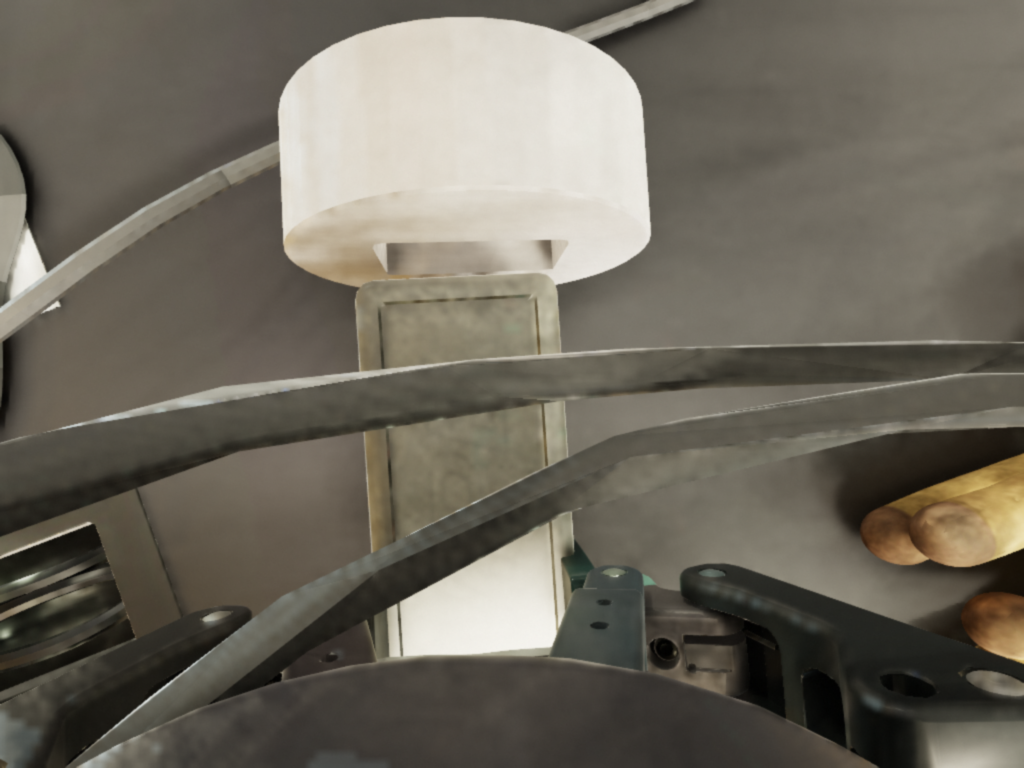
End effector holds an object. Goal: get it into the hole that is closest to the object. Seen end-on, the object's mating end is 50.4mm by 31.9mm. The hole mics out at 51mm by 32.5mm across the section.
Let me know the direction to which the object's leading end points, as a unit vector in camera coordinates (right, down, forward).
[-0.07, -1.00, 0.01]

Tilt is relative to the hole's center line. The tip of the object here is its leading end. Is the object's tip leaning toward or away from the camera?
It's leaning toward the camera.

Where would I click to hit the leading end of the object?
x=457, y=285

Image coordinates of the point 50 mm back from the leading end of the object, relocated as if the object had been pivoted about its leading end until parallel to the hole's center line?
x=467, y=470

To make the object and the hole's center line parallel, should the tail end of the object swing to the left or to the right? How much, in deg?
left, 1 degree

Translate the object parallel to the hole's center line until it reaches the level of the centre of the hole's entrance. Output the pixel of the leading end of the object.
x=455, y=253

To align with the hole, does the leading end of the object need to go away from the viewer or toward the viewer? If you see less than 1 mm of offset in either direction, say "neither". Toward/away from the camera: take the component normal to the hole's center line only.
away

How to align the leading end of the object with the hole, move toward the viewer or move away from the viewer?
away

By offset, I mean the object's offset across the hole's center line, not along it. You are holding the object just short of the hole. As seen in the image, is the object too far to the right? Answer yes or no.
No

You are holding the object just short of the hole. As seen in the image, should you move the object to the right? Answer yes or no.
Yes

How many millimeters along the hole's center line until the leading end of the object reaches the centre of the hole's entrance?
9 mm

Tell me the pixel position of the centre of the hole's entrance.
x=472, y=258
